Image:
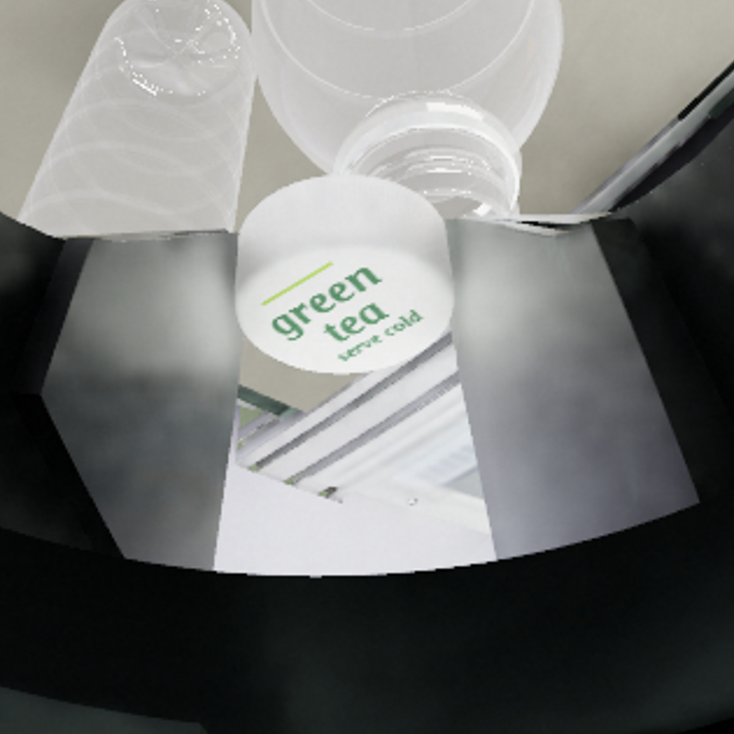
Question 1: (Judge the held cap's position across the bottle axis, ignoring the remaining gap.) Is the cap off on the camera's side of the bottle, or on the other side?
the camera's side

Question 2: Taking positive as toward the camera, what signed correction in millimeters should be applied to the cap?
-6.2 mm

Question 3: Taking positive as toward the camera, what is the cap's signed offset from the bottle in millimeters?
+6.2 mm

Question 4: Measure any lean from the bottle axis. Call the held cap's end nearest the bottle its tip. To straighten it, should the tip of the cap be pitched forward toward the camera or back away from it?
The tip should be pitched back away from the camera.

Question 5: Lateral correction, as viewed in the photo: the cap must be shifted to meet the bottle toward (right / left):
Right

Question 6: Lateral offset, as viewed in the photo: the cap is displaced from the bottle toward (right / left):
Left
